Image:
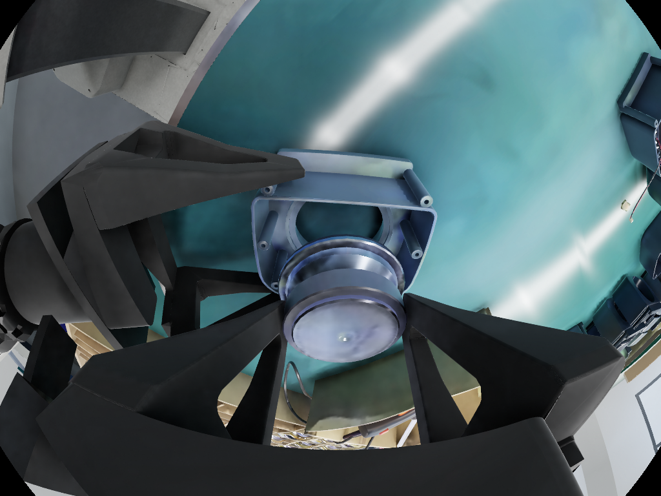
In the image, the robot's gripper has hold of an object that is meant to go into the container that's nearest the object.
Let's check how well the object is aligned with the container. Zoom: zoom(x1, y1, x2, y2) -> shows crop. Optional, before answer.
zoom(160, 80, 520, 440)
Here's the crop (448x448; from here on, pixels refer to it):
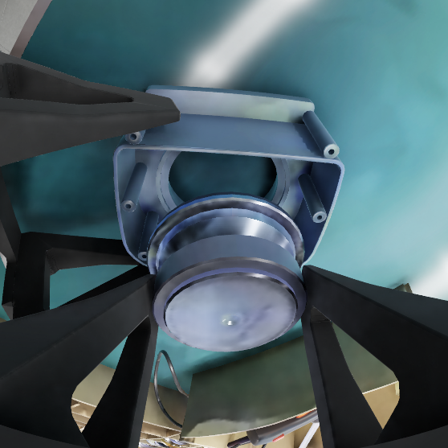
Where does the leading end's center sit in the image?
(225, 256)
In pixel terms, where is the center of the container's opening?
(225, 222)
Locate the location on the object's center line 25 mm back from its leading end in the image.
(231, 316)
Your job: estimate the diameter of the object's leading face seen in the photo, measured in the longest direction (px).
152 px
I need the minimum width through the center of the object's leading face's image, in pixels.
111 px
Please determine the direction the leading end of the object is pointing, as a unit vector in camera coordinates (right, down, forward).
[-0.03, -0.58, 0.81]
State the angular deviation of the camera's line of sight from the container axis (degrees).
40°
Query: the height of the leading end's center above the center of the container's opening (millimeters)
14.4 mm
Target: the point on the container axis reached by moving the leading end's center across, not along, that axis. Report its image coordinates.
(226, 250)
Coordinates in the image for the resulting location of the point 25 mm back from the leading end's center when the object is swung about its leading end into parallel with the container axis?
(228, 318)
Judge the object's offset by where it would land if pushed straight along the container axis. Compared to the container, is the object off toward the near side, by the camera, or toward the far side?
Toward the far side, 2.9 mm.
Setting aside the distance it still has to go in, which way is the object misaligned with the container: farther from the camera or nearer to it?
Farther
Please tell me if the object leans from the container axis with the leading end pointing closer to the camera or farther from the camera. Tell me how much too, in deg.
Farther, 2°
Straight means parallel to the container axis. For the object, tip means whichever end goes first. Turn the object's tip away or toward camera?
toward
